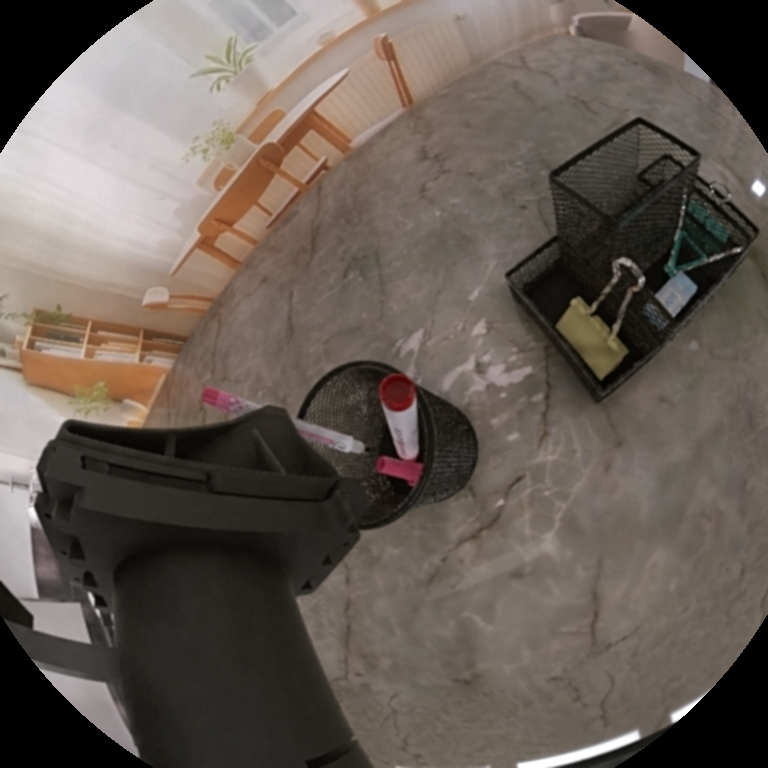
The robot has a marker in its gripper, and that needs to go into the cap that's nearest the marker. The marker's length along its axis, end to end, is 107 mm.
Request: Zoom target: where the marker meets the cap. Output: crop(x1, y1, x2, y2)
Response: crop(310, 400, 410, 500)
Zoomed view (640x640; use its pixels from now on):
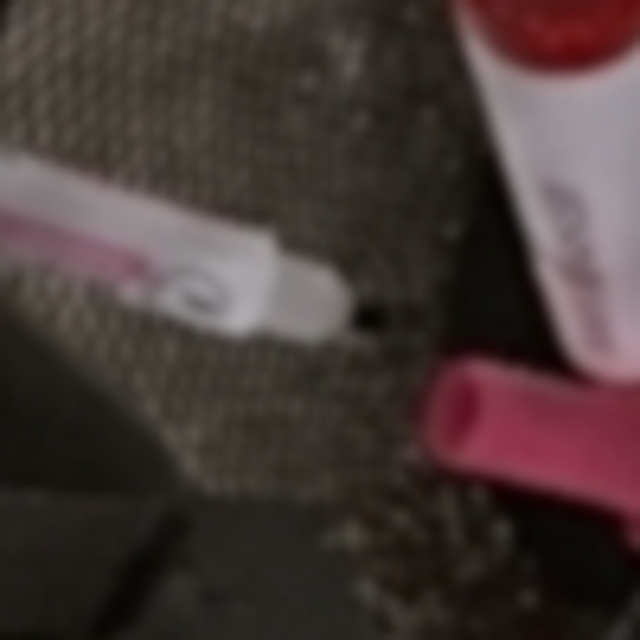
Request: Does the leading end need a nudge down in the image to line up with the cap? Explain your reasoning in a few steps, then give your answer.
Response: Leading end at (388, 326), cap at (452, 410)
Gap along the axis ≈ 9.4 mm
Pushed straight in, it lands at (468, 348)
Its miss has a component of 64.0 px up in the image
Scale that way ≈ 9.79 px/mm
Offset = 64.0 / 9.79 = 6.5 mm
=> Yes
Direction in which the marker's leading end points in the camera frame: [0.84, 0.35, 0.41]
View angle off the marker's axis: 64 degrees
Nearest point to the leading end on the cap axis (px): (372, 390)
